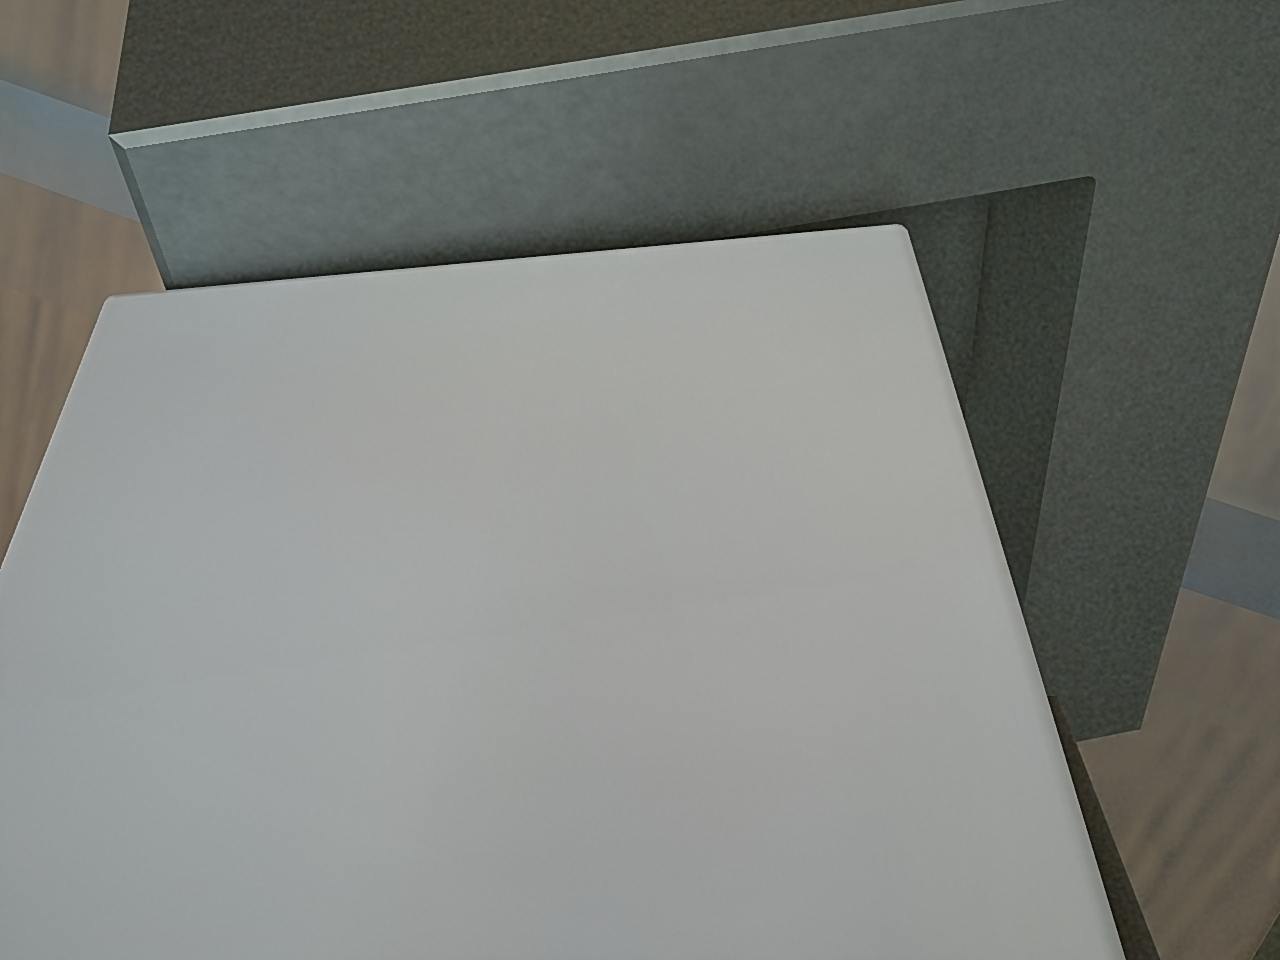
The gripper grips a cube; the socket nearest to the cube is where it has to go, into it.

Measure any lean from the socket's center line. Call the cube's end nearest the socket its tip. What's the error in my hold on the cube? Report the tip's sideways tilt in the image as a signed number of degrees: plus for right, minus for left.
8.3°
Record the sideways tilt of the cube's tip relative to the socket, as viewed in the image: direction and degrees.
Right, 8.3°
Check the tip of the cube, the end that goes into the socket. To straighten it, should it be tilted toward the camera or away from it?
Toward the camera
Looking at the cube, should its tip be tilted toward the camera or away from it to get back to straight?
toward
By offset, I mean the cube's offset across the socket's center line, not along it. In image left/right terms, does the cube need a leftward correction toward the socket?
No
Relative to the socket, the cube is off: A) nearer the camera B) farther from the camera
A
